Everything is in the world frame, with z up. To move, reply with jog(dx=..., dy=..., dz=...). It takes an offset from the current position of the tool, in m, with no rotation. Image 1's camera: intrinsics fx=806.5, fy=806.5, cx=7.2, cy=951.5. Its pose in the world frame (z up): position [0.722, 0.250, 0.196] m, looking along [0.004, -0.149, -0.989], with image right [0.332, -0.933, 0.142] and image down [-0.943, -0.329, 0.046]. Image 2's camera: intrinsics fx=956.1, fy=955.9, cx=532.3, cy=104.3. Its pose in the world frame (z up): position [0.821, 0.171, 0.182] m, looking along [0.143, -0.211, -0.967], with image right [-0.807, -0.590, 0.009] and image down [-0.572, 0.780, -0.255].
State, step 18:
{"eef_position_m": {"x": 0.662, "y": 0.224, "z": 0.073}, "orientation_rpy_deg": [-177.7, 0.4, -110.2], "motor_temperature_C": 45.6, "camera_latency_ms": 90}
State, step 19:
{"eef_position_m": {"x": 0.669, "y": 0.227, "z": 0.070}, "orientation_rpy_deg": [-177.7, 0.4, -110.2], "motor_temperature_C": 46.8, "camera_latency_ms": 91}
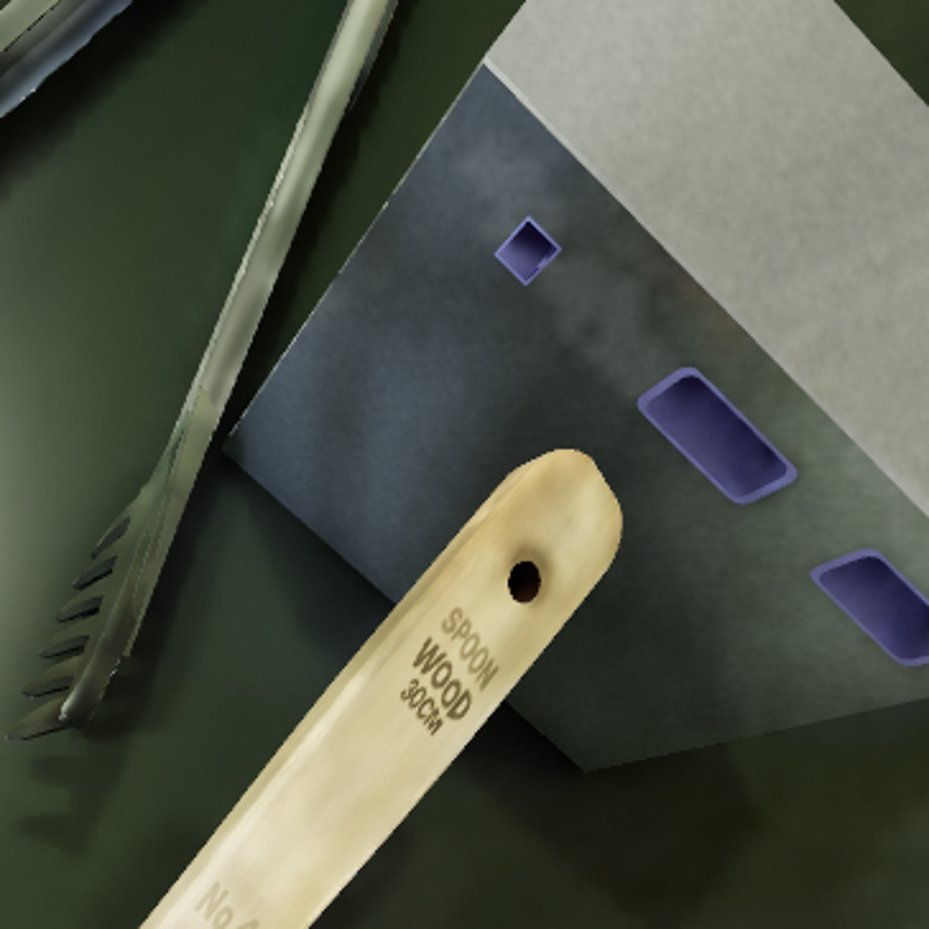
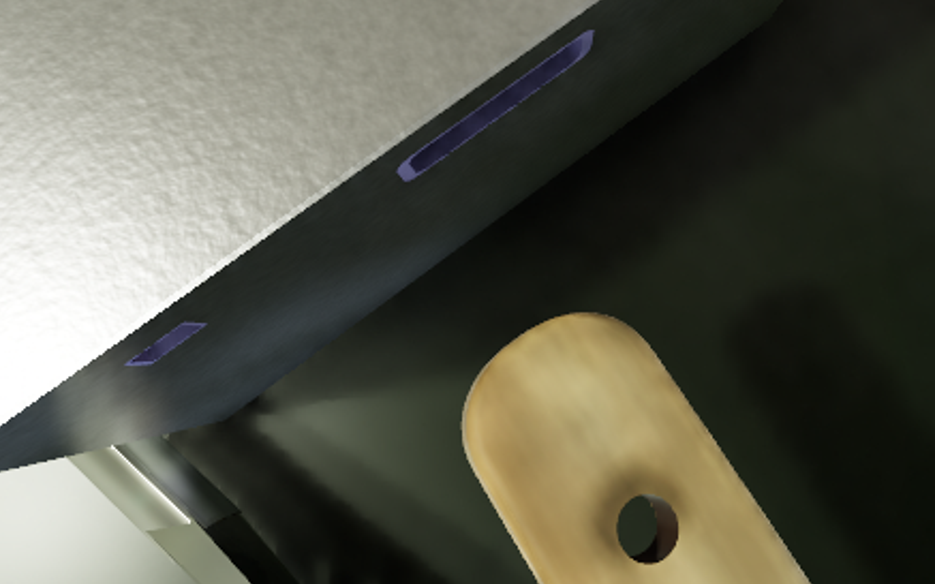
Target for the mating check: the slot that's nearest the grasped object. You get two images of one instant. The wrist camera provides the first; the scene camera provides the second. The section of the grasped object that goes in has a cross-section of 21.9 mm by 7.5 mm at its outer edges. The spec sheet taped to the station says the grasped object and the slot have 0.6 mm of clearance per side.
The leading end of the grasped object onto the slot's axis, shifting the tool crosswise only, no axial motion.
jog(dx=-0.004, dy=-0.012, dz=0.000)
